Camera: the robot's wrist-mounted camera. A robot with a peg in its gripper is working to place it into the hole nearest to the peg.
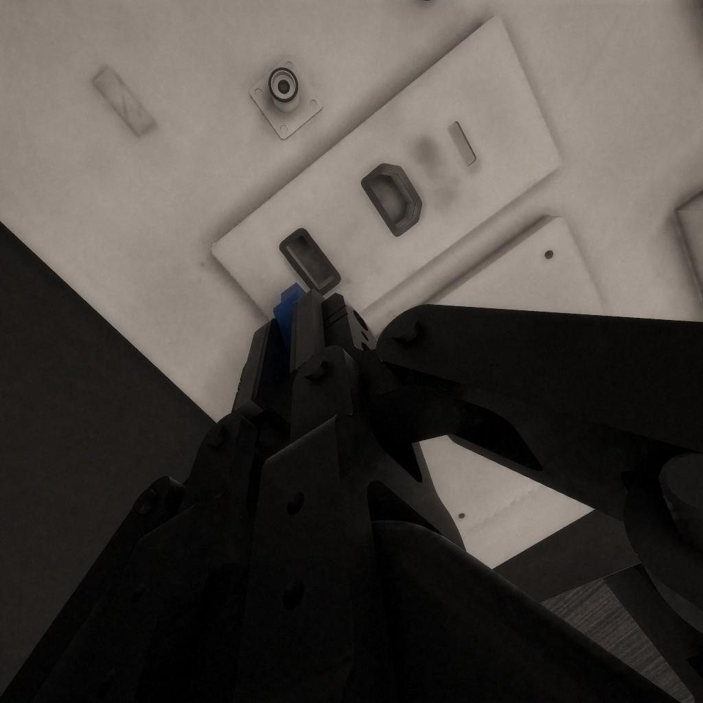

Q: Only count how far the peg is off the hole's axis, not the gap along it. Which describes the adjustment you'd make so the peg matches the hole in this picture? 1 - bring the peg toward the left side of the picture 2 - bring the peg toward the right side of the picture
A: 2
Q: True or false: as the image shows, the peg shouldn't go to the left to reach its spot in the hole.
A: True
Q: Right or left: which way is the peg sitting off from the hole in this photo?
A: left
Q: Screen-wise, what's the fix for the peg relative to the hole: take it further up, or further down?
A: Take it further up on the screen.
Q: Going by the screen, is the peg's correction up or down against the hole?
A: The correction is up on the screen.
